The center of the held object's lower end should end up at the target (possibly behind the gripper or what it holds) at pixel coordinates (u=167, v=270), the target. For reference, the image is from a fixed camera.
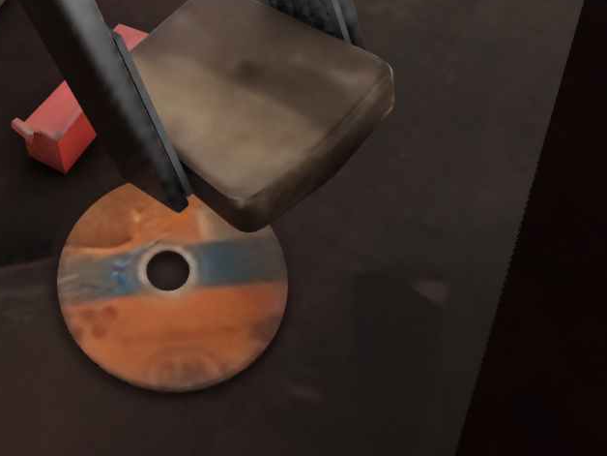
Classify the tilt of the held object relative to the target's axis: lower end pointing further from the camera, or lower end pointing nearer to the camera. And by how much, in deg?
0°
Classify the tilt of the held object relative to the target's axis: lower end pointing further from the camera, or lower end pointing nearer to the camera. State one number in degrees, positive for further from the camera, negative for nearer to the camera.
0
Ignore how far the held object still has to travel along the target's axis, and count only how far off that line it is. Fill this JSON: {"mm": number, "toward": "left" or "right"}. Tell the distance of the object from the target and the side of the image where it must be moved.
{"mm": 32.6, "toward": "left"}
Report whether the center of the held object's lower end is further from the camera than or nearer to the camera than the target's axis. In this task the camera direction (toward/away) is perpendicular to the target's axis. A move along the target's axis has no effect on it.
nearer
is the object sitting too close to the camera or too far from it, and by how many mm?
too close to the camera, 18.3 mm
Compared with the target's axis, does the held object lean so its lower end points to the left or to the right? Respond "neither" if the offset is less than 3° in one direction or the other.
neither
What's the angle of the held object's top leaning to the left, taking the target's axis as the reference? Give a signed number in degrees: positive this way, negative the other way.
0
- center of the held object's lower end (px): (238, 108)
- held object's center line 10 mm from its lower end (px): (235, 84)
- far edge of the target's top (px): (154, 175)
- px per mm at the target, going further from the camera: 2.3
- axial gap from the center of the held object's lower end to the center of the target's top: 113.9 mm
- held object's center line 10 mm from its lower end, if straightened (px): (235, 84)
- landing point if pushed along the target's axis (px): (260, 305)
